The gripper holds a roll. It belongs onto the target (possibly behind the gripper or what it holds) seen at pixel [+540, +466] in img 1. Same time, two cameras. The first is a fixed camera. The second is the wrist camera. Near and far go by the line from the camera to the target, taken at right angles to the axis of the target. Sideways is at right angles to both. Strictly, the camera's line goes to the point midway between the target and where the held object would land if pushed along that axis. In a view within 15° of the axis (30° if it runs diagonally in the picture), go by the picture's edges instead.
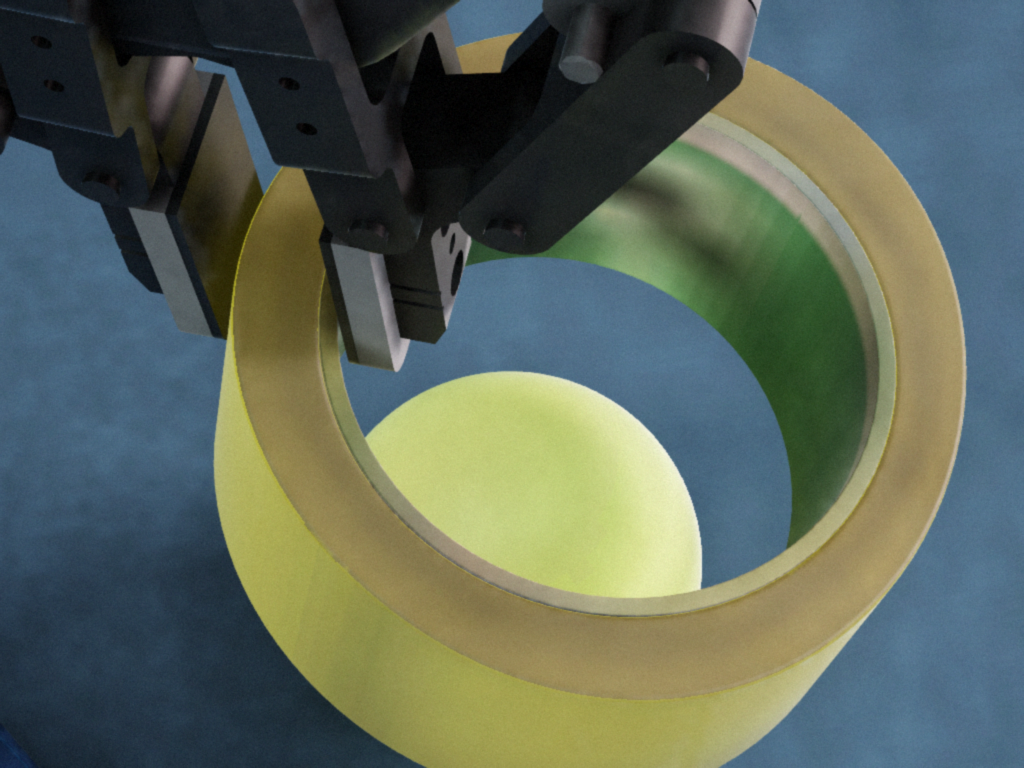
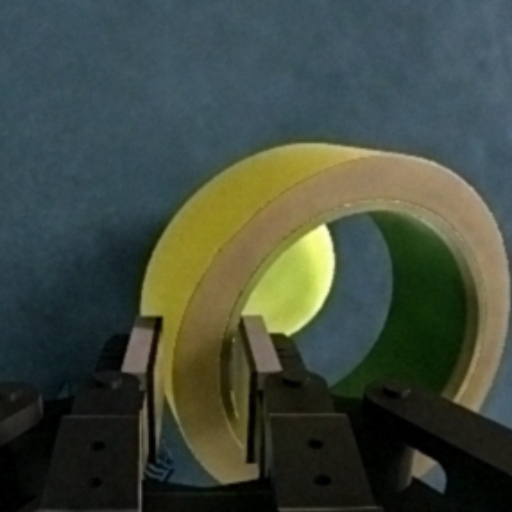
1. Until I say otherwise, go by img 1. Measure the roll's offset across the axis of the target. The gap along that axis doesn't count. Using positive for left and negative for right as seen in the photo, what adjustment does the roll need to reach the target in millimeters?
+2.3 mm
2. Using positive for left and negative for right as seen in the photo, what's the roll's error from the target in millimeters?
-2.3 mm
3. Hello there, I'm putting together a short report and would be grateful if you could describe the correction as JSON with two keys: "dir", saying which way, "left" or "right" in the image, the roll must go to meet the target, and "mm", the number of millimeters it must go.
{"dir": "left", "mm": 2.3}
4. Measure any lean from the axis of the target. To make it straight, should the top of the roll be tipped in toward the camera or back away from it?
It should be tipped 7.7 degrees back away from the camera.
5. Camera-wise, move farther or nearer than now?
Farther
